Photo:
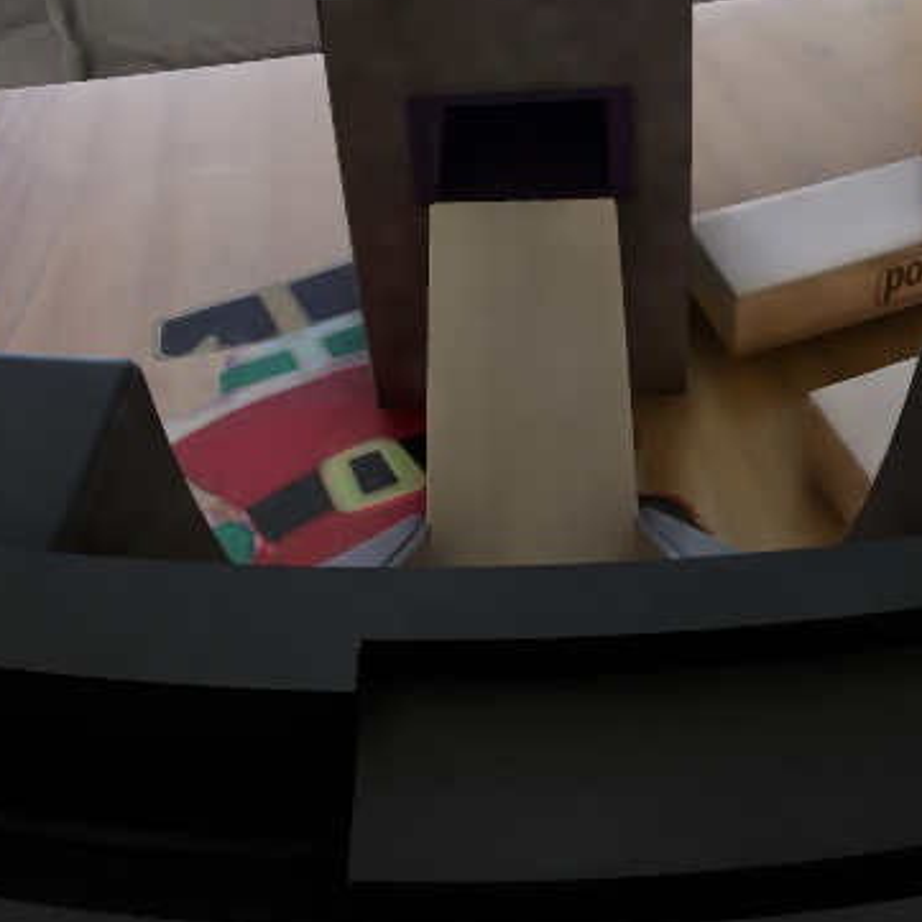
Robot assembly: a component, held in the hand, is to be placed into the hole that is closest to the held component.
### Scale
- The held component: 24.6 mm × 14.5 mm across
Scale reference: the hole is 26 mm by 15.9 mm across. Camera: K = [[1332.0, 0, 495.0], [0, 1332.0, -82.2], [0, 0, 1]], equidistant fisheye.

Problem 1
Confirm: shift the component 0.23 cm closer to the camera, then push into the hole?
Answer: Not yet. Swing the component's tail end 23.8° closer to the camera, pivoting on its leading end. Twist it 2.5° counterclockwise, as seen from its tail end. Then make that move, and push it straight in.
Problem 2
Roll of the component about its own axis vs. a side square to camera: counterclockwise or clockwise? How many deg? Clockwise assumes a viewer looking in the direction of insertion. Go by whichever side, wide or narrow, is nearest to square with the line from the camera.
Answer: 0.7° clockwise
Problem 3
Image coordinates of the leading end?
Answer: [522, 225]
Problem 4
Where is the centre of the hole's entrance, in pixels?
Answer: [521, 149]
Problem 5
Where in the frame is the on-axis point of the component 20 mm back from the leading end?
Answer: [526, 358]
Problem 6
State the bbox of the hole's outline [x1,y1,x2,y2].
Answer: [427, 97, 612, 197]
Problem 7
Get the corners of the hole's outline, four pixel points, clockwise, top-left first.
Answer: [427, 107], [609, 97], [612, 189], [437, 197]
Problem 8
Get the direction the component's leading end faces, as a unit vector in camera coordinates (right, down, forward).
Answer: [-0.02, -0.73, 0.68]
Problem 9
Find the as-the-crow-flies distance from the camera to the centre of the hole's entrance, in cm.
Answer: 19.4 cm
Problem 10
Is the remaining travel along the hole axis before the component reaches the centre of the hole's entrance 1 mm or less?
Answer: No
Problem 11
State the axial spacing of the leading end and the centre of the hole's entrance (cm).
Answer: 1.56
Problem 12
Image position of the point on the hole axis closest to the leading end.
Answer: [522, 211]
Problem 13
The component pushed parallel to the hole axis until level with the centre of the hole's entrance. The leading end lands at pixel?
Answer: [522, 162]
